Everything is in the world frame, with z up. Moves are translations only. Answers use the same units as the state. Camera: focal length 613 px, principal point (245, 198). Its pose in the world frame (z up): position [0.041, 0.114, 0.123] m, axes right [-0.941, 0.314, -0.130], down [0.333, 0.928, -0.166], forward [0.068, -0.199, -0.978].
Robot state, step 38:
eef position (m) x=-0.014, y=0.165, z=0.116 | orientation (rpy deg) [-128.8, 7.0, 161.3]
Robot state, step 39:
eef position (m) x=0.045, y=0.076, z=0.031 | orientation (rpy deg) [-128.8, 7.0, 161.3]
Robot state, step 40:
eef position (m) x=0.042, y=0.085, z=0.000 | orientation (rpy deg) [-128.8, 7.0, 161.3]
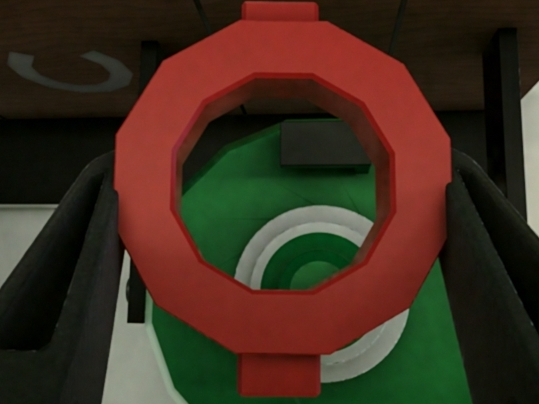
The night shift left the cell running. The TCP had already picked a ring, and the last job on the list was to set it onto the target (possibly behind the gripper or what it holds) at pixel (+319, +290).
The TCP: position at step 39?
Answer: x=0.045, y=0.076, z=0.031
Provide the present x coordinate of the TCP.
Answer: 0.042 m
